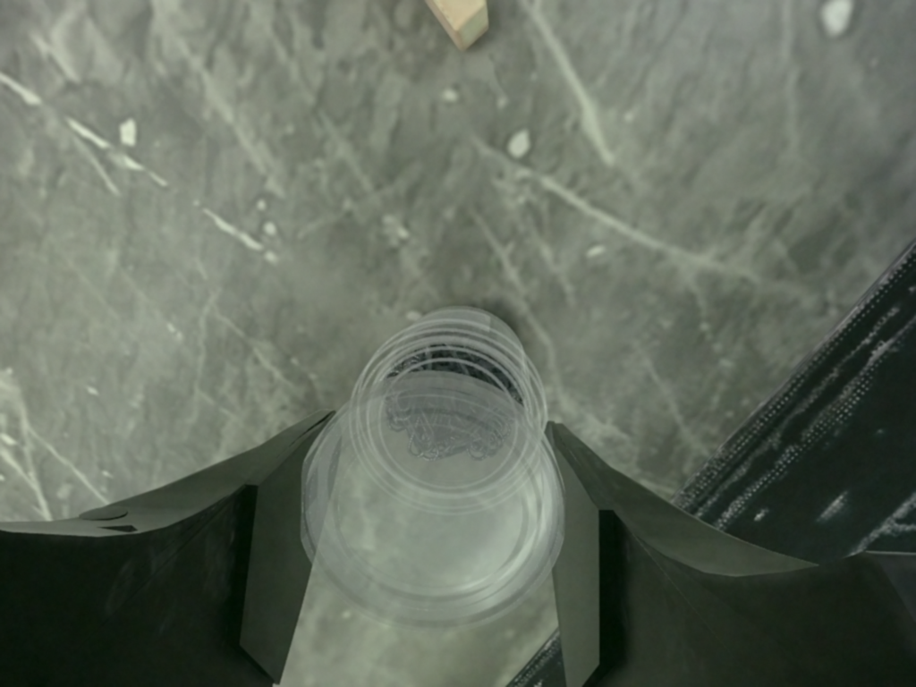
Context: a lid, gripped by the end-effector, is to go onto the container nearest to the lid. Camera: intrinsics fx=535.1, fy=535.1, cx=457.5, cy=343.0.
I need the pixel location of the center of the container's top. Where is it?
(447, 426)
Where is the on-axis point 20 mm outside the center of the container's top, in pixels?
(440, 458)
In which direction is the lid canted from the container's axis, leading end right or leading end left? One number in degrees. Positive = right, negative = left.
-1
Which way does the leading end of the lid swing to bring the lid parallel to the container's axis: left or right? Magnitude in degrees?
Right, 1°
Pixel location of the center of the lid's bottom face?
(434, 490)
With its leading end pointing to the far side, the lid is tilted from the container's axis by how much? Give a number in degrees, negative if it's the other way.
3
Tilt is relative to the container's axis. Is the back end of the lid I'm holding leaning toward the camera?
Yes.
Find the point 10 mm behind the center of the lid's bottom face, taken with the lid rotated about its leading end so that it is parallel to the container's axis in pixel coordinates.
(429, 513)
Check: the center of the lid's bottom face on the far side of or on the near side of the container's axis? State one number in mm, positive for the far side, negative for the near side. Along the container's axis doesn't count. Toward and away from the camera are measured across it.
2.1
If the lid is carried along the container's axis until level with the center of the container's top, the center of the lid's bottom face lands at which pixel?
(446, 433)
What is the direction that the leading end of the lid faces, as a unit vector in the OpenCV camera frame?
[0.04, -0.21, 0.98]
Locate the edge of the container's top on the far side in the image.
(431, 498)
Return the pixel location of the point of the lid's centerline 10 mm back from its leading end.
(430, 511)
